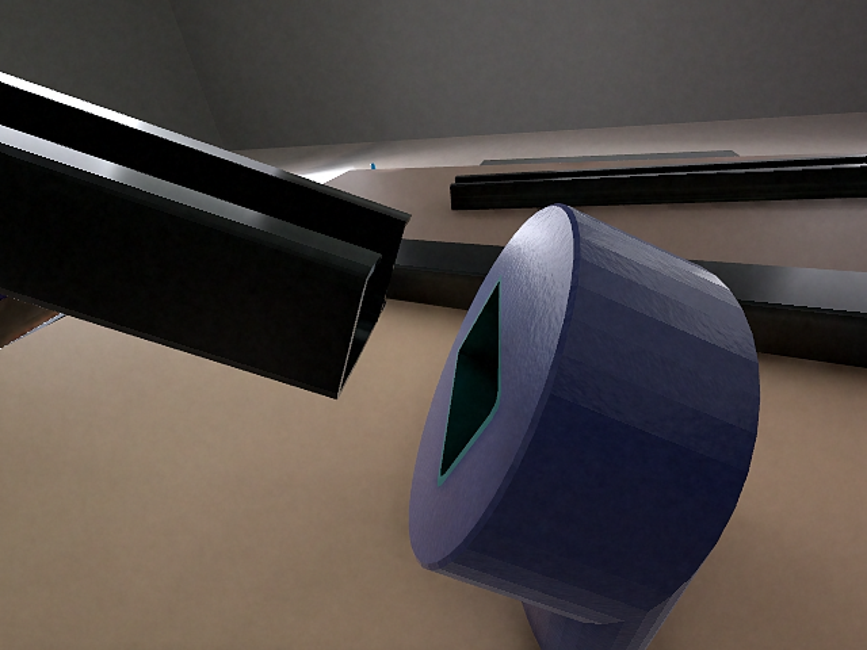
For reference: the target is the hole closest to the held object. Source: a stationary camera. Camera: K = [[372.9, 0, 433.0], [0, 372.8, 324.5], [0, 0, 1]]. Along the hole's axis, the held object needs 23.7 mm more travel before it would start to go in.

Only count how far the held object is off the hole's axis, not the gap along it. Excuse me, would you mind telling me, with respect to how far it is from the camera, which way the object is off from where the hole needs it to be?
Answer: Too near the camera
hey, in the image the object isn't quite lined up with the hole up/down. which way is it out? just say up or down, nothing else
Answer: up
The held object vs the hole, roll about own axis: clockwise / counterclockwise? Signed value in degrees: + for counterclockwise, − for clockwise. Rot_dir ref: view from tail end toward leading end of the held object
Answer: 8.0
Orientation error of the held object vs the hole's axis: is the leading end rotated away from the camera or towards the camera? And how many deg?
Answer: 2.4 degrees towards
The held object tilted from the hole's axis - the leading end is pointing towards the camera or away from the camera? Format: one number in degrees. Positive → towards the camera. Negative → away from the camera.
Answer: 2.4
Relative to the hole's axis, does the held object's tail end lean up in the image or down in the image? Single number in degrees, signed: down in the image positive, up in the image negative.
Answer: 3.8
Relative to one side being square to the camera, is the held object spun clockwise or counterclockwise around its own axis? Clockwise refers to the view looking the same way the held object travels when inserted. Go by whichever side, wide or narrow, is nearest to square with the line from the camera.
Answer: clockwise
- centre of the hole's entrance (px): (472, 369)
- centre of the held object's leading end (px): (379, 294)
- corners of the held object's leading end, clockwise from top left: (412, 214), (386, 305), (334, 406), (366, 274)
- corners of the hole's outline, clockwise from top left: (499, 280), (497, 403), (438, 481), (458, 351)
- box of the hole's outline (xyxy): [438, 280, 499, 481]
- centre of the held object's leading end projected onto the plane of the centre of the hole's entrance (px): (493, 341)
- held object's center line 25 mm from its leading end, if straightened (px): (251, 242)
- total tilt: 4.4 degrees
